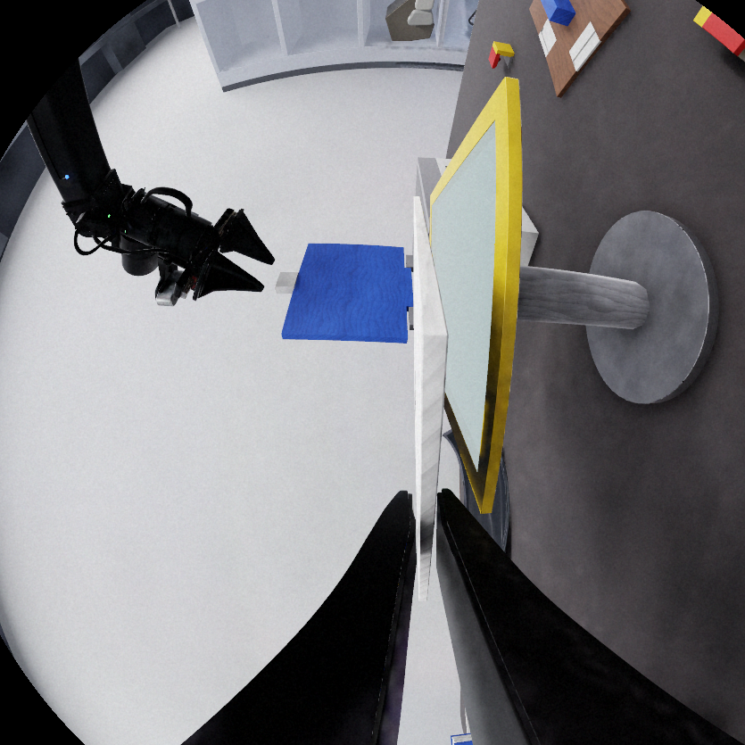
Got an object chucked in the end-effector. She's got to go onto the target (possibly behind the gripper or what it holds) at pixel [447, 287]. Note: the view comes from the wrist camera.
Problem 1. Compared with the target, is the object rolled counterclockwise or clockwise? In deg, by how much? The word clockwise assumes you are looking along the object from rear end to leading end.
18° clockwise
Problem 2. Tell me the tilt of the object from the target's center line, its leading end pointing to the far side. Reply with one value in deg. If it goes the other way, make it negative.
-3
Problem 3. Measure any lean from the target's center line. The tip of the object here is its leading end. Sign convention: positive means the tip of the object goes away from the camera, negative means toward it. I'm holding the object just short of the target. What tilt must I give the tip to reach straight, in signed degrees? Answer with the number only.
3
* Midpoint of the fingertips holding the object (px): (426, 496)
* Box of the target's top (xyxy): [427, 73, 505, 516]
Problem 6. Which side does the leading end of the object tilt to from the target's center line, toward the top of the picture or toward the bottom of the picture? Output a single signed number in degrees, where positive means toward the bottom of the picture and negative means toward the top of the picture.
0
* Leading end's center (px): (423, 363)
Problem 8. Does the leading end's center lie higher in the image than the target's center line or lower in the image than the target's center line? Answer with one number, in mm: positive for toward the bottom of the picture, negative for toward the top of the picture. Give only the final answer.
+29.6
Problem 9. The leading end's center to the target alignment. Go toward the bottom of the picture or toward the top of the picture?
Up
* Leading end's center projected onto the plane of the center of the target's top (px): (452, 363)
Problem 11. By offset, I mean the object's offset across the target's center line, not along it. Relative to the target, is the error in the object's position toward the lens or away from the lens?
Toward the lens
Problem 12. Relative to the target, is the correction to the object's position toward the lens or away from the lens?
Away from the lens
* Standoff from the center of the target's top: 10.9 mm
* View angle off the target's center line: 81°
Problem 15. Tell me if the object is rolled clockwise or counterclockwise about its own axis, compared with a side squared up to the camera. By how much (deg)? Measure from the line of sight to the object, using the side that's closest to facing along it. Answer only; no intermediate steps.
35° clockwise
